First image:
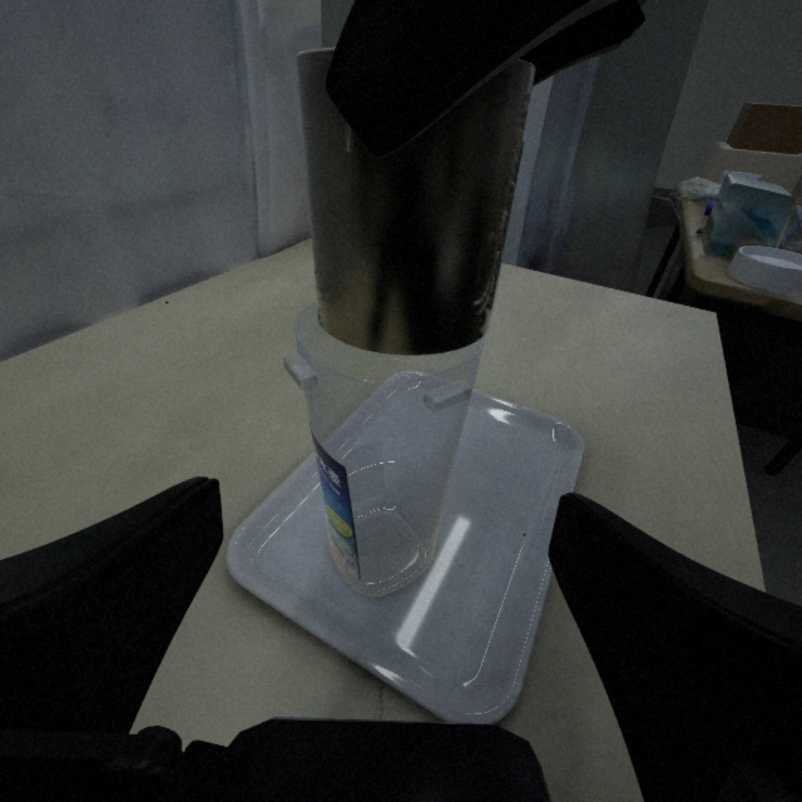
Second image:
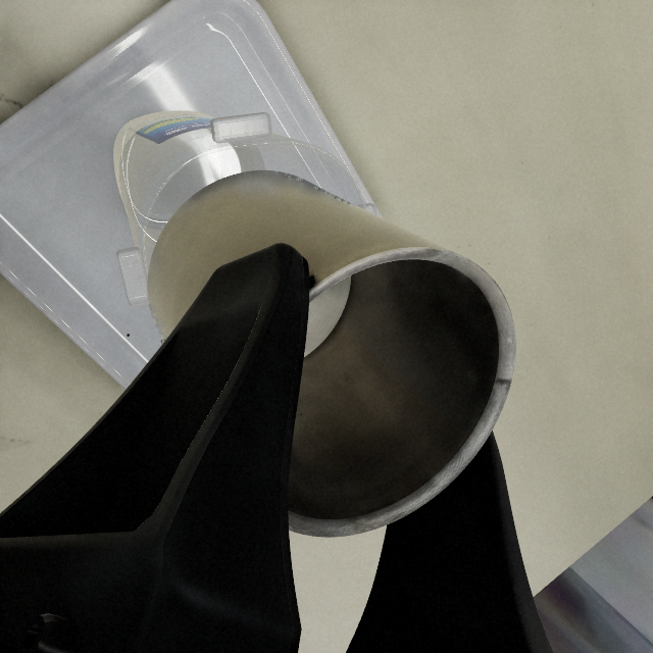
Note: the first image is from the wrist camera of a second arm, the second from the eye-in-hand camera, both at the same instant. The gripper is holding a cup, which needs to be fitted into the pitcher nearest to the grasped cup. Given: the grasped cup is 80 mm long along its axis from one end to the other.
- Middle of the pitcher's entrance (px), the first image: (388, 325)
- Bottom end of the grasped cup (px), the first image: (404, 315)
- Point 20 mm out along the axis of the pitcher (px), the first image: (390, 280)
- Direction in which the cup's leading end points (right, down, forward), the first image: [-0.04, 0.82, 0.57]
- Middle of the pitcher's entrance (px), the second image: (266, 259)
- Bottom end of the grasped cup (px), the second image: (257, 279)
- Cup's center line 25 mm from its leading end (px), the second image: (288, 309)
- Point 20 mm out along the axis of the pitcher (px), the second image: (286, 279)
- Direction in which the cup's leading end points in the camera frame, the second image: [-0.44, -0.40, 0.80]
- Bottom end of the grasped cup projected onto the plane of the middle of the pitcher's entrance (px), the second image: (252, 273)
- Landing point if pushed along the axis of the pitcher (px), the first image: (403, 329)

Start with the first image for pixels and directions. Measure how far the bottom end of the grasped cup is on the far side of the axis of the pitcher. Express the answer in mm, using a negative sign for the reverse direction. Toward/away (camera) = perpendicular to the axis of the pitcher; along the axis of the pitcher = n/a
-2.4

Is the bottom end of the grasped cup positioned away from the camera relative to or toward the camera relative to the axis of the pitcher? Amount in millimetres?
Toward, 2.4 mm

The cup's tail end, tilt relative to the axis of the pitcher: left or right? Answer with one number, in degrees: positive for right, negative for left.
-1

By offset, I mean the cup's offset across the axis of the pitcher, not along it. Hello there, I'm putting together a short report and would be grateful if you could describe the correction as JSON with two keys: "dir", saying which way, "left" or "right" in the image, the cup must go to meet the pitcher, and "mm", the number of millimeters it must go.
{"dir": "left", "mm": 6.2}

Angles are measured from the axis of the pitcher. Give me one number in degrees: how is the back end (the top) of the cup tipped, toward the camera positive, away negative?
-4°

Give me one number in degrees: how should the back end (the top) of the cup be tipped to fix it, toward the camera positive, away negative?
+4°
